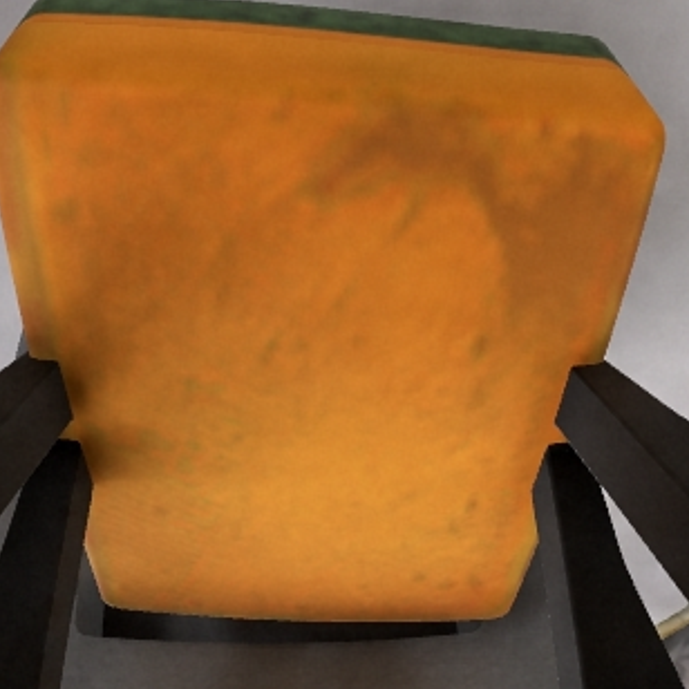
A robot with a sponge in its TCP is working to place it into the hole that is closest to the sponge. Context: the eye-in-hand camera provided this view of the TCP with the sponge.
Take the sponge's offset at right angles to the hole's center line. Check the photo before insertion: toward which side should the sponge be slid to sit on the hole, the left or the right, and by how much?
The left, 5 mm
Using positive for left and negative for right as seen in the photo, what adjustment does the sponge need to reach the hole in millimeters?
+5 mm
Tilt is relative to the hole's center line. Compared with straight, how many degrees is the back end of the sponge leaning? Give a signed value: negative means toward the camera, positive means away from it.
+6°
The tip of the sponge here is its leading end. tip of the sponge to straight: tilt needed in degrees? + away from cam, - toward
+6°
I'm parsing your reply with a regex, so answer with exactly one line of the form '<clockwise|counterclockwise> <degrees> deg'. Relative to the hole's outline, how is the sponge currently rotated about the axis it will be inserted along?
clockwise 2 deg
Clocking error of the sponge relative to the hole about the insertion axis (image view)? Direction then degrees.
CW 2 deg
